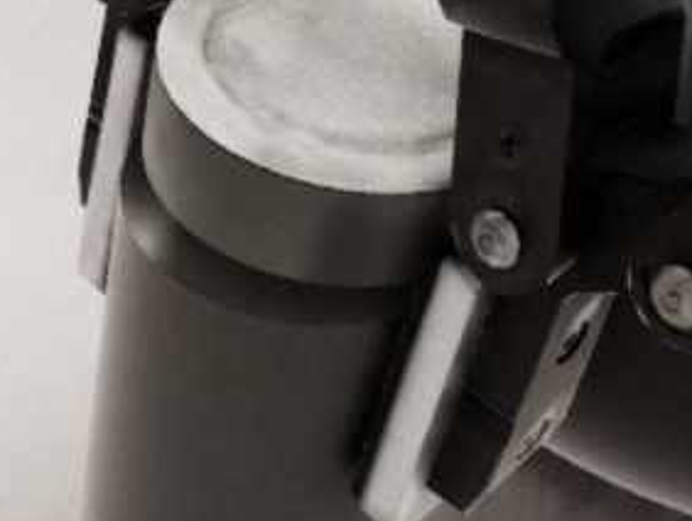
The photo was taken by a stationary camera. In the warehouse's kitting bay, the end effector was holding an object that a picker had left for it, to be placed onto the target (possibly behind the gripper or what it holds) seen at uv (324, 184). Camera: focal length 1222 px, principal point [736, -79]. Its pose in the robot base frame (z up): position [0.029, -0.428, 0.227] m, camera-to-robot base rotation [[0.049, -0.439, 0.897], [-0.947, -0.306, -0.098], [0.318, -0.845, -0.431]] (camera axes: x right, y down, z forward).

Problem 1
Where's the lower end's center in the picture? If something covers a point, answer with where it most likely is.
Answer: [349, 145]

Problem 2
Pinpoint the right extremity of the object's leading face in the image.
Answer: [534, 176]

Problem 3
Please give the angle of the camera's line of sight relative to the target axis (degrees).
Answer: 48 degrees

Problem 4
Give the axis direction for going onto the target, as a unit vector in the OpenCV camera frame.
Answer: [-0.32, 0.84, 0.43]

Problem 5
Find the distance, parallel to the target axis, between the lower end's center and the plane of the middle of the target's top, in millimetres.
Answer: 5 mm

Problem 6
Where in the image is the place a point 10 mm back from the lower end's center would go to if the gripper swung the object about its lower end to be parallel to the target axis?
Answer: [366, 73]

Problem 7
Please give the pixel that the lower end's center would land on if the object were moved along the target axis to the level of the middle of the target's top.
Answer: [341, 181]

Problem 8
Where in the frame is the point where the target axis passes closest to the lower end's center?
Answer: [332, 148]

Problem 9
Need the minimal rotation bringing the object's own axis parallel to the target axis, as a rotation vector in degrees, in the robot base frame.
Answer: [0, 0, 0]

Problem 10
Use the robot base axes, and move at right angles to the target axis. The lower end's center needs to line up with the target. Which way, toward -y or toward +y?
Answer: +y

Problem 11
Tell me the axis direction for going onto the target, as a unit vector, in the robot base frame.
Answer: [0.00, 0.00, -1.00]

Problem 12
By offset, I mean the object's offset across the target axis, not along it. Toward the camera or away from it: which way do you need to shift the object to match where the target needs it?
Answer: Toward

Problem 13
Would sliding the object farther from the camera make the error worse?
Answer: Yes

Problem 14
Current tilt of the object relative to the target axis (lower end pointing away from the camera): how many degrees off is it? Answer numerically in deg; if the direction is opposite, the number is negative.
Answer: 0

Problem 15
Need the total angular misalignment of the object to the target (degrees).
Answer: 0 degrees
